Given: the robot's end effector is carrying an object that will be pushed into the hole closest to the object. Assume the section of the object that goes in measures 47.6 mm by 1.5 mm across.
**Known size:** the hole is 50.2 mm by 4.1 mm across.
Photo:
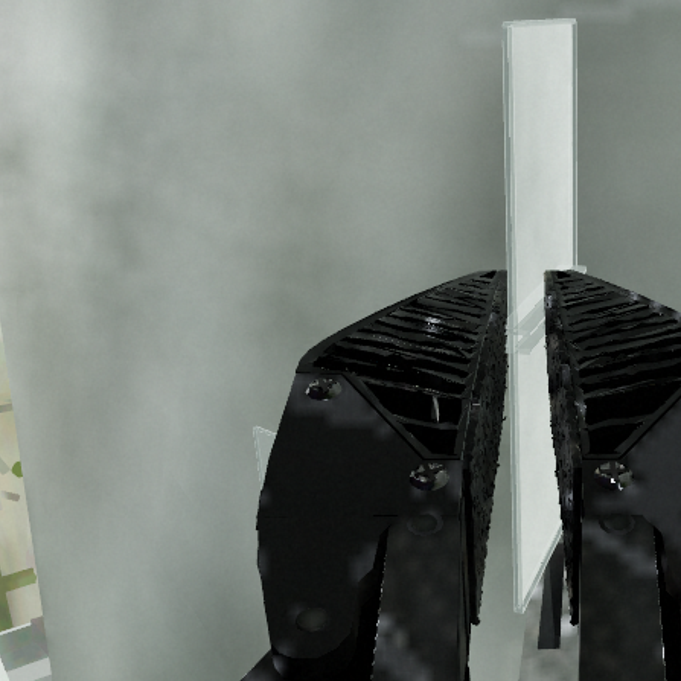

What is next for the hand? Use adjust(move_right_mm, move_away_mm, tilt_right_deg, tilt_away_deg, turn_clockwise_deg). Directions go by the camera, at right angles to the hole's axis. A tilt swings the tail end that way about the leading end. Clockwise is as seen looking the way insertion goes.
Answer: adjust(0.2, -5.1, -3, 8, -12)
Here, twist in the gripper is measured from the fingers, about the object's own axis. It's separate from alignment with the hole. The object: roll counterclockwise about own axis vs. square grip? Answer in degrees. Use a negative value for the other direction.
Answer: -15
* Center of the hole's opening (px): [552, 589]
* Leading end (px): [549, 552]
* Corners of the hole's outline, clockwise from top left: [547, 543], [565, 542], [559, 648], [537, 649]
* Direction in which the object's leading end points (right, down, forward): [0.01, 0.97, 0.26]
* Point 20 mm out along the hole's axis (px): [545, 496]
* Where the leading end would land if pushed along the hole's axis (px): [551, 579]
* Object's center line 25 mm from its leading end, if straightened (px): [540, 436]
